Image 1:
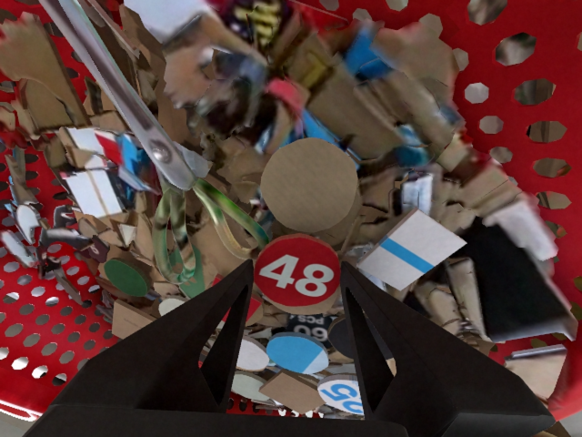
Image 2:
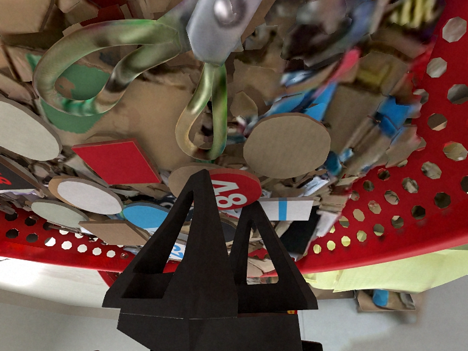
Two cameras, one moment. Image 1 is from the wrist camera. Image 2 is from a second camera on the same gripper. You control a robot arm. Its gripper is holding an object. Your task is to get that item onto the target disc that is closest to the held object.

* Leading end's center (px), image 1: [296, 271]
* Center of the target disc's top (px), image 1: [297, 287]
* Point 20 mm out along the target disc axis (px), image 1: [292, 311]
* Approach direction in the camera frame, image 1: [0.19, -0.44, 0.88]
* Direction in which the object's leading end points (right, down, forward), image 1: [0.03, -0.44, 0.90]
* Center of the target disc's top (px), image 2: [204, 190]
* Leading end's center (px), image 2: [223, 189]
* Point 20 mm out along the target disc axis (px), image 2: [200, 211]
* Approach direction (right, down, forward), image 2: [0.09, -0.75, 0.65]
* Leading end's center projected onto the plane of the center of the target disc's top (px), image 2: [225, 181]
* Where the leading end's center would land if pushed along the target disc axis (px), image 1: [298, 263]

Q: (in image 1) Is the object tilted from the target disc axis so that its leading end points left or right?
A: Left

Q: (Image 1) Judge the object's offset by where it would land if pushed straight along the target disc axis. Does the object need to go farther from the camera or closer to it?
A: Farther from the camera, by 22.1 mm.

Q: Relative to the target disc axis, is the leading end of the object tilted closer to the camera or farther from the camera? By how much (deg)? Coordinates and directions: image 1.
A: Farther, 2°

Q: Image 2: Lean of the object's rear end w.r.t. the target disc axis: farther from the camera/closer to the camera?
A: Farther

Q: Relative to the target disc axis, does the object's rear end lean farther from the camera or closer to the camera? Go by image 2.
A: Farther
